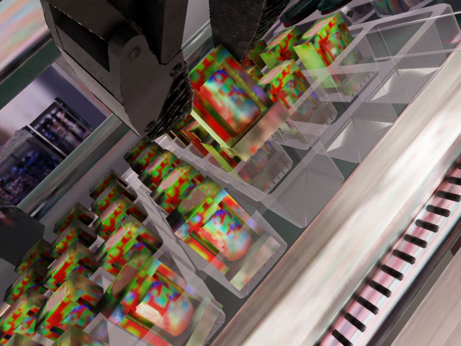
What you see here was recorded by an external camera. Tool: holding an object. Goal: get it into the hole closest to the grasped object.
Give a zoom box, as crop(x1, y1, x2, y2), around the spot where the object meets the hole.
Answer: crop(160, 30, 390, 260)
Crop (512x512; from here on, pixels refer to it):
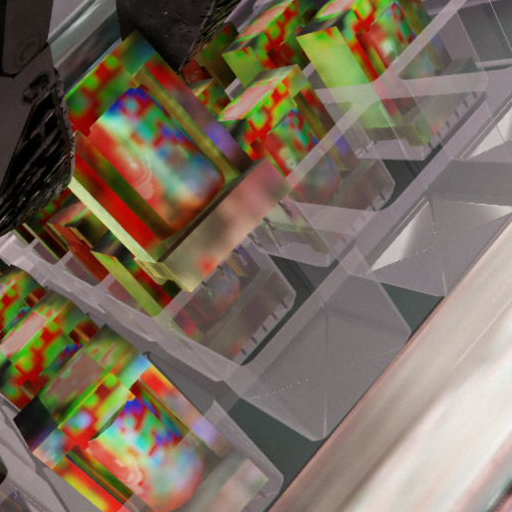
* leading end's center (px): [232, 255]
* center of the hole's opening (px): [255, 286]
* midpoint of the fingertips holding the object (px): [98, 127]
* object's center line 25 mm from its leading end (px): [161, 178]
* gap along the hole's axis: 10.6 mm
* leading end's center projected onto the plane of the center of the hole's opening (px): [256, 284]
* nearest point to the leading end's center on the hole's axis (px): [231, 256]

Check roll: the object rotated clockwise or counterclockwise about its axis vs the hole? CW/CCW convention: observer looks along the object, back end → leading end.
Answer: clockwise

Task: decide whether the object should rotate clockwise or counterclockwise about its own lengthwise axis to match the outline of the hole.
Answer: counterclockwise

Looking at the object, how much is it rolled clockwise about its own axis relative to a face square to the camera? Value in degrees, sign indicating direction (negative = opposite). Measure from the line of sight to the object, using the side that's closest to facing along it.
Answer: -13

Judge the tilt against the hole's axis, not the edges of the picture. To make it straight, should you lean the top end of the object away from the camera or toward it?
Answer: toward

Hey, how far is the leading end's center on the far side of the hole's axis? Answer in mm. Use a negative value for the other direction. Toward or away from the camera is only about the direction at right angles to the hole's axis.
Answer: 0.0
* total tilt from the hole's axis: 14°
